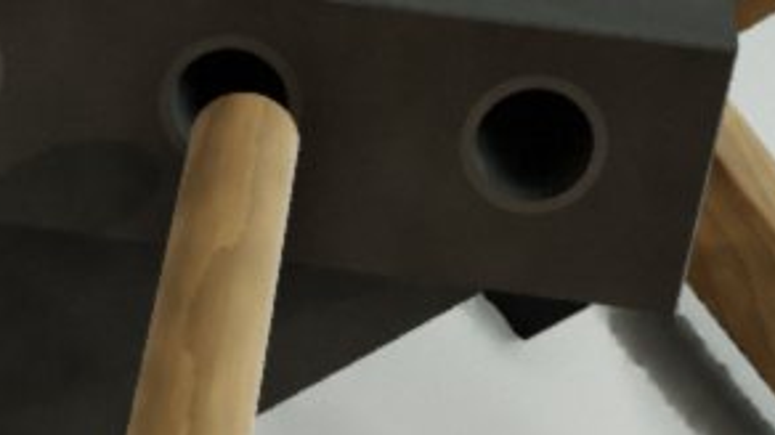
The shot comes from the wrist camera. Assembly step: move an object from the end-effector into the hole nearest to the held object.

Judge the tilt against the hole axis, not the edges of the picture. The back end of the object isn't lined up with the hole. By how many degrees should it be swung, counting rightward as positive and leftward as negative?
-3°
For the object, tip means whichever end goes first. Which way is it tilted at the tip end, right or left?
left
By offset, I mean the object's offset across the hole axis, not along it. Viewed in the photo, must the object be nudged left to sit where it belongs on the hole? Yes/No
Yes
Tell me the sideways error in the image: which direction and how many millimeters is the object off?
Right, 1.7 mm
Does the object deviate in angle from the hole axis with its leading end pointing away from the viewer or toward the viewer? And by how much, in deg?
Toward, 9 degrees
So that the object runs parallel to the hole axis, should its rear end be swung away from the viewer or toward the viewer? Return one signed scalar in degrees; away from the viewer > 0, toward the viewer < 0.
-9
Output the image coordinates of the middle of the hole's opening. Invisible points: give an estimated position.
[230, 105]
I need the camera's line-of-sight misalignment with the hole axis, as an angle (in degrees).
21 degrees
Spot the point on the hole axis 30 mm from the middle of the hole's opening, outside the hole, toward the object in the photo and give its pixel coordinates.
[180, 265]
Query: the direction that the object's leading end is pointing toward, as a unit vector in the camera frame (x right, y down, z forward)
[0.16, -0.69, 0.71]
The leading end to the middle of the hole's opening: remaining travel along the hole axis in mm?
4.8 mm
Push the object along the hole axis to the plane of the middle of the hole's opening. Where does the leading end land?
[252, 109]
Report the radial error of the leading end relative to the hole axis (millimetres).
1.8 mm
